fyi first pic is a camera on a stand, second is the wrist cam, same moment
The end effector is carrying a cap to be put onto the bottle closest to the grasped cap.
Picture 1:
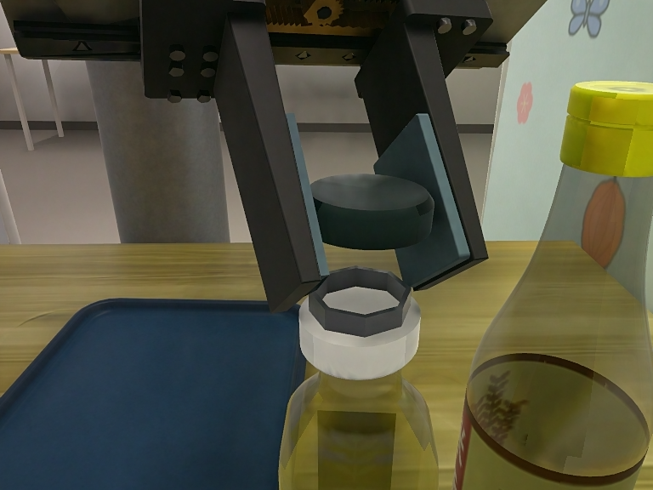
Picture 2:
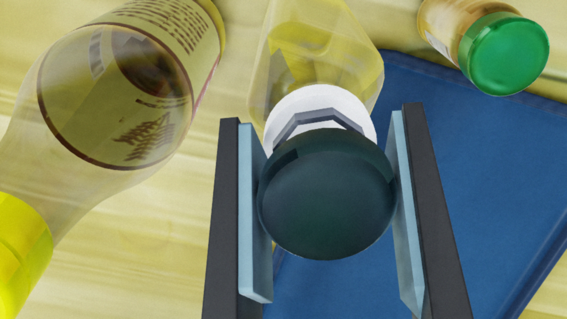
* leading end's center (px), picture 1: (365,225)
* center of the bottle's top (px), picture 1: (360,289)
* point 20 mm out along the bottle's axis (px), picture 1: (362,218)
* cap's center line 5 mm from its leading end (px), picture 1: (366,206)
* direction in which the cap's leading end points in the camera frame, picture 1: [-0.06, 0.91, 0.41]
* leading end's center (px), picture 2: (325,188)
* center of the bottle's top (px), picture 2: (321,159)
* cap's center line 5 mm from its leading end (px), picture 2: (326,199)
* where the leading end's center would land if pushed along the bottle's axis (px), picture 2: (320,153)
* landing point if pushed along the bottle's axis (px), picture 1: (362,292)
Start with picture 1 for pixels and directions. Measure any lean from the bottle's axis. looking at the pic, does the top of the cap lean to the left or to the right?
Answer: right
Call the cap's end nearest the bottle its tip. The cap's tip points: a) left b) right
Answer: a
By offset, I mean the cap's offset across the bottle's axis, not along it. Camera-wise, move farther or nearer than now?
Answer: Farther
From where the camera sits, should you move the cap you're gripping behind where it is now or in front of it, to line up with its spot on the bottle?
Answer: Behind
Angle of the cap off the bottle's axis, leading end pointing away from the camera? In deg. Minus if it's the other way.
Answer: -1.2
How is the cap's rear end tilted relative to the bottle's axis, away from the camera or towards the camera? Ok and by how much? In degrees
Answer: 1.2 deg away
